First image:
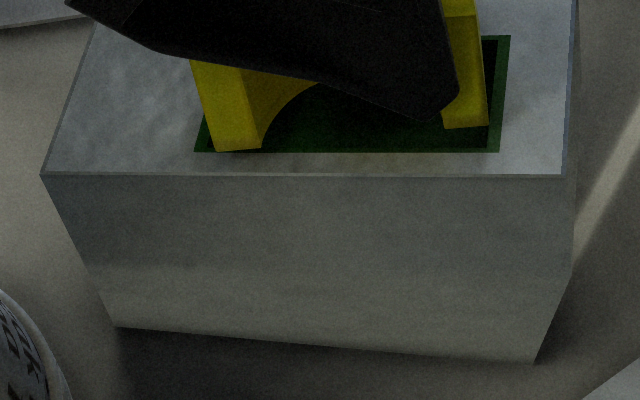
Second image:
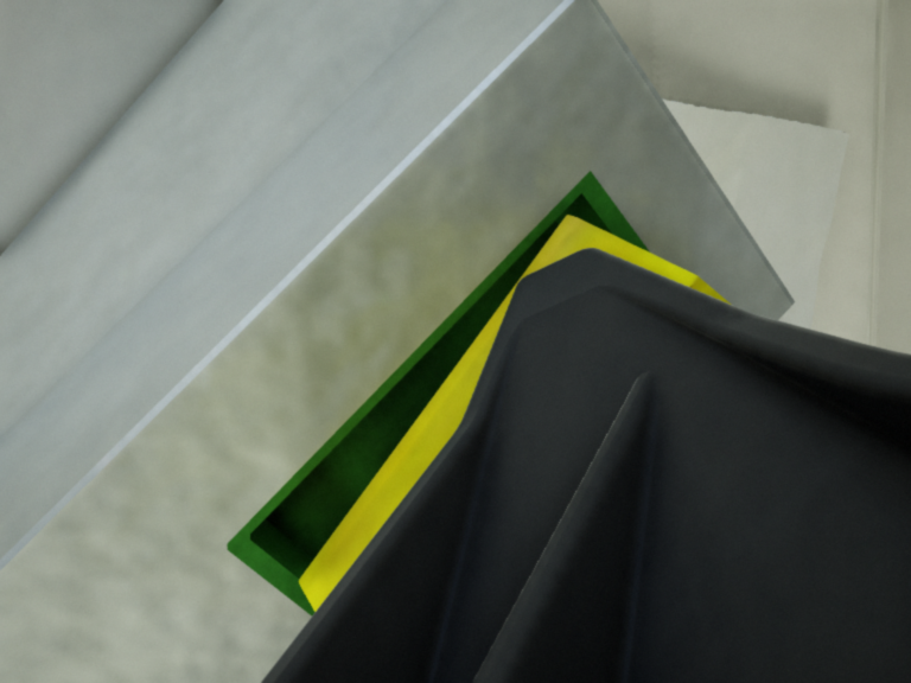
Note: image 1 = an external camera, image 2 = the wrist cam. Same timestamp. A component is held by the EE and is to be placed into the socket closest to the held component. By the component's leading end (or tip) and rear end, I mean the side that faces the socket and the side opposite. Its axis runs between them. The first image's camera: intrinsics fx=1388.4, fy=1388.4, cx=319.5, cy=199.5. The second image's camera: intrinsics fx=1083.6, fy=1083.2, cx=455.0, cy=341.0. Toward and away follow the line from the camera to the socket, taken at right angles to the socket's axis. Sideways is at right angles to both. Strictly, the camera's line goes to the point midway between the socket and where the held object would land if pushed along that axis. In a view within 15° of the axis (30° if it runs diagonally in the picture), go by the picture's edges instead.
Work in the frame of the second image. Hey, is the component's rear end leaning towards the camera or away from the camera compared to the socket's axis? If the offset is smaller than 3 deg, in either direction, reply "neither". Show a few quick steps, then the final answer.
If it were straight, the component would be seen about 36° from end-on
It's seen about 35° from end-on
Its rear end leans 36 - 35 = 1° towards the camera, so its leading end points away from the camera
=> neither

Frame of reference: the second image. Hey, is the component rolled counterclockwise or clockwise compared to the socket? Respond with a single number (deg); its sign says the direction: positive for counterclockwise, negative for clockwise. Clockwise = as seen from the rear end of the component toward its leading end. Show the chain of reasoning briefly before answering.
Across its leading end, its midline runs from [375, 626] to [633, 277]
Matched to the socket, that would run from [352, 611] to [651, 296]
So it's rolled about 9° counterclockwise
=> 9

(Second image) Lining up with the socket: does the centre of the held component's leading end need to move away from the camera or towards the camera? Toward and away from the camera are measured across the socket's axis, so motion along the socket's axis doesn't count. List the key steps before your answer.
The second image: leading end at [505, 451], socket at [488, 436]
The first image: leading end at [350, 92], socket at [353, 93]
Let g be the gap along the axis, d the offset away from the second image's camera, and s the offset downward in the second image
s ≈ 0.1 mm
In the second image it looks 3.1 mm out along the axis: 0.57 g + 0.82 d = 3.1
In the first image it looks 0.4 mm out along the axis: 0.71 g - 0.69 d + 0.15 s = 0.4
Solving: g = 2.5 mm, d = 2.0 mm
=> towards

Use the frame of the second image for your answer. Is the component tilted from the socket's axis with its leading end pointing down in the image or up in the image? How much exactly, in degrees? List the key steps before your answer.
Leading end at [505, 451]
10 mm back along its center line: [538, 478]
If it were straight, that would be at [539, 479]
The difference has a component of 1.2 px up in the image
At about 7.52 px/mm, that's 1.2 / 7.52 = 0.2 mm
Its rear end leans asin(0.2 / 10) = 1° that way, so its leading end points down in the image
=> down, 1 deg

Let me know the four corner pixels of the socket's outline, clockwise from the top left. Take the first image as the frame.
[234, 43], [498, 39], [486, 148], [206, 147]

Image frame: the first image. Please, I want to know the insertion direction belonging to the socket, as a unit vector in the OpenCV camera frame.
[0.17, 0.63, 0.76]

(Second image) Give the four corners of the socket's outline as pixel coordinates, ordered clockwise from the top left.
[581, 193], [699, 350], [402, 661], [244, 535]

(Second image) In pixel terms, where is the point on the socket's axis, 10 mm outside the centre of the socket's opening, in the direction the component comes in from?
[521, 463]

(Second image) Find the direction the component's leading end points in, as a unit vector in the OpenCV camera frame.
[-0.41, -0.27, 0.87]

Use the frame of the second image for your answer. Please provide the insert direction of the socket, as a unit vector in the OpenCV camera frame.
[-0.41, -0.30, 0.86]

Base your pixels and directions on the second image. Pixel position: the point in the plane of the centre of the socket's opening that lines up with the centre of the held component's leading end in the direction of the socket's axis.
[497, 444]

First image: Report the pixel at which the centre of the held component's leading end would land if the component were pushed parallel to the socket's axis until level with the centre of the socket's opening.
[352, 99]
